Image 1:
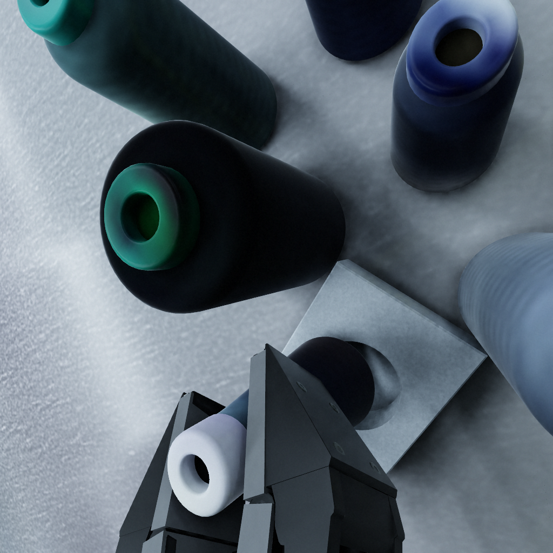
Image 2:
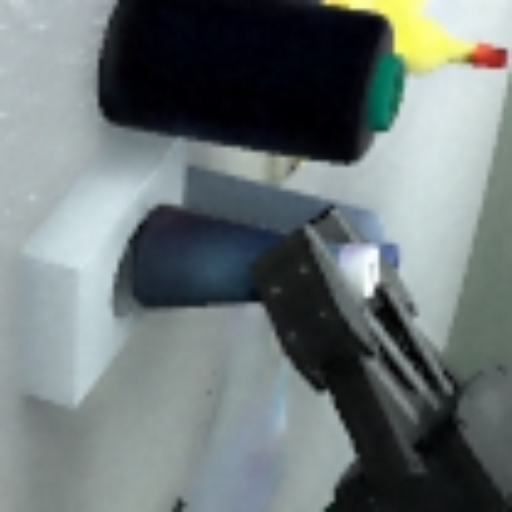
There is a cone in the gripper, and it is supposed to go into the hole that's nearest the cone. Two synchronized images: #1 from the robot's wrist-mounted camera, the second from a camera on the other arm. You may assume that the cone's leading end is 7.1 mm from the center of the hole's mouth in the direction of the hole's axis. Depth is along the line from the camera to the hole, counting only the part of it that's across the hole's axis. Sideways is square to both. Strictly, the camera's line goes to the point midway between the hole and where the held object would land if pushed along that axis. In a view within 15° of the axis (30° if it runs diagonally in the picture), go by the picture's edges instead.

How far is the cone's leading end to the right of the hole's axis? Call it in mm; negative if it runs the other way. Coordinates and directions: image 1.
-9.8

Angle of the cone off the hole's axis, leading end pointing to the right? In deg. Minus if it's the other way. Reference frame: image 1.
8

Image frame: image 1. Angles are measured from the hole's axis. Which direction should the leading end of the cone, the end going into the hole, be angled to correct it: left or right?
left

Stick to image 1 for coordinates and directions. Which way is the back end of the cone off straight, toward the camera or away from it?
Toward the camera, by 3°.

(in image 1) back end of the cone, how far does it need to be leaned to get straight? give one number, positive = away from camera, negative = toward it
+3°
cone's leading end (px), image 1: (330, 381)
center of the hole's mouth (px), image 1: (352, 385)
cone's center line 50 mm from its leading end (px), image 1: (278, 417)
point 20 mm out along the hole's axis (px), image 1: (343, 404)
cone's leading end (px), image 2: (150, 255)
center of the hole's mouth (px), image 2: (136, 267)
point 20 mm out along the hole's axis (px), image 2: (181, 279)
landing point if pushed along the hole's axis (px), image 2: (134, 251)
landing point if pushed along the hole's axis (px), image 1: (333, 375)
